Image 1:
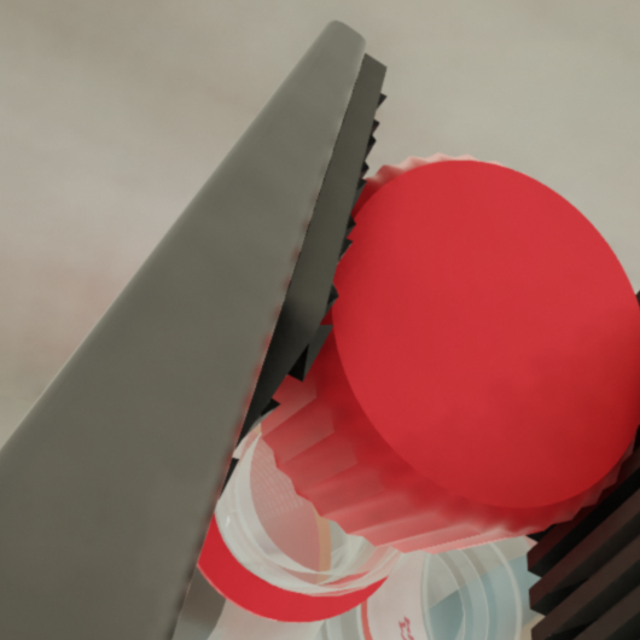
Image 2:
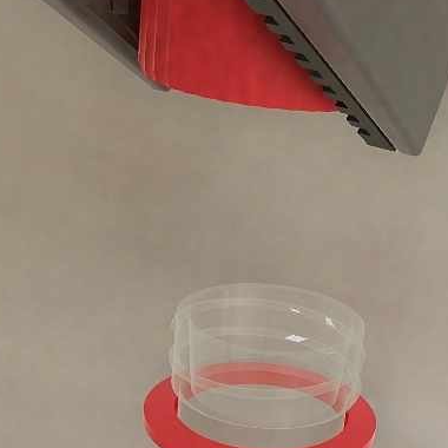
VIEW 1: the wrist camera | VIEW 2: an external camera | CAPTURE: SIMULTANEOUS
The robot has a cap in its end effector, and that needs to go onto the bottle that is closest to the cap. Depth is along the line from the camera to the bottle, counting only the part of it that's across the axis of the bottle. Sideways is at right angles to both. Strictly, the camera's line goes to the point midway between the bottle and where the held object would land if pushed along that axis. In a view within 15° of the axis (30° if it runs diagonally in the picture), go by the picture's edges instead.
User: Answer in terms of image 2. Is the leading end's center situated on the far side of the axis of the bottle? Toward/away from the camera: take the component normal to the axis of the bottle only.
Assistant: Yes
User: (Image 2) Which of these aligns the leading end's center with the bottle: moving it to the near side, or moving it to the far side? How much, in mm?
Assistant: 4.3 mm to the near side
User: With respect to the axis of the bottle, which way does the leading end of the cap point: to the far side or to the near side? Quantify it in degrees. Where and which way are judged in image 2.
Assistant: 1° to the near side
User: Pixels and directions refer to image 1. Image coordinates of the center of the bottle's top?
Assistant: (340, 480)
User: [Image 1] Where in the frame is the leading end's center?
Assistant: (409, 383)
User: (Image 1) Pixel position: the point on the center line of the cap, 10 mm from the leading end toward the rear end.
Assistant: (462, 351)
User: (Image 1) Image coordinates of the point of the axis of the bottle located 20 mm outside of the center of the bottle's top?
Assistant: (412, 448)
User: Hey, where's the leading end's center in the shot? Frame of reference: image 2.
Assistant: (260, 84)
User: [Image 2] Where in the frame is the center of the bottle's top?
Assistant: (272, 317)
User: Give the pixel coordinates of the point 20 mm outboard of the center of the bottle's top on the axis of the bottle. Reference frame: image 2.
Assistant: (287, 174)
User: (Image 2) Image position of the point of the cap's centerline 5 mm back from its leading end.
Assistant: (264, 45)
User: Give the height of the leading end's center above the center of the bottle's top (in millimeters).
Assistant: 30.3
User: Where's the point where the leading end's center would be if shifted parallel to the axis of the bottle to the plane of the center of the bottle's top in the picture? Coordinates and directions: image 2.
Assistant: (240, 302)
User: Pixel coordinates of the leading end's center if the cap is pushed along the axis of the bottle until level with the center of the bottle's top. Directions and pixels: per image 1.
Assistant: (300, 448)
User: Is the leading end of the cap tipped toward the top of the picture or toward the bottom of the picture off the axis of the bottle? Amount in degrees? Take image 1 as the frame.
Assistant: 1° down
